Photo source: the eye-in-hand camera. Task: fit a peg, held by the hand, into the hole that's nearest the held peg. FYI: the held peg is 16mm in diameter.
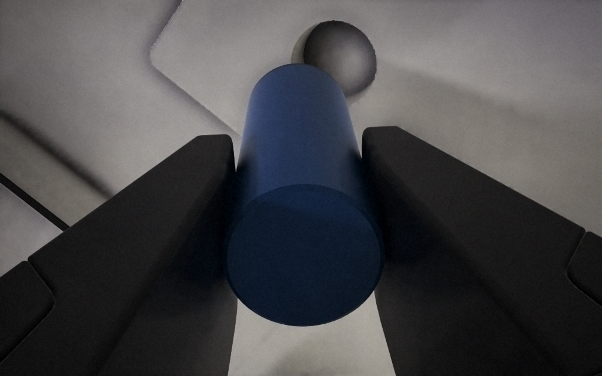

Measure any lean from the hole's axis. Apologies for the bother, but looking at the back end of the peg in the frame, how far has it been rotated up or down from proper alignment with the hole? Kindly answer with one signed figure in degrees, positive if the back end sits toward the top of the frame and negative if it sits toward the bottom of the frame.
-6°

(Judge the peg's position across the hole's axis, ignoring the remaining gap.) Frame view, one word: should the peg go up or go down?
up

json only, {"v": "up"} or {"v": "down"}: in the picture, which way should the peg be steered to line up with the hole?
{"v": "up"}

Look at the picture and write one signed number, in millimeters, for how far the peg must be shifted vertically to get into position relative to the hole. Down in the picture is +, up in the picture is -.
-4 mm

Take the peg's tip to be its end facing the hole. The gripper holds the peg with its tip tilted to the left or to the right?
The tip is tilted to the left.

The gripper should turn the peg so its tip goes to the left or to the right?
So the tip goes to the right.

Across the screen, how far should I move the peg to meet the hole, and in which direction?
2 mm to the right
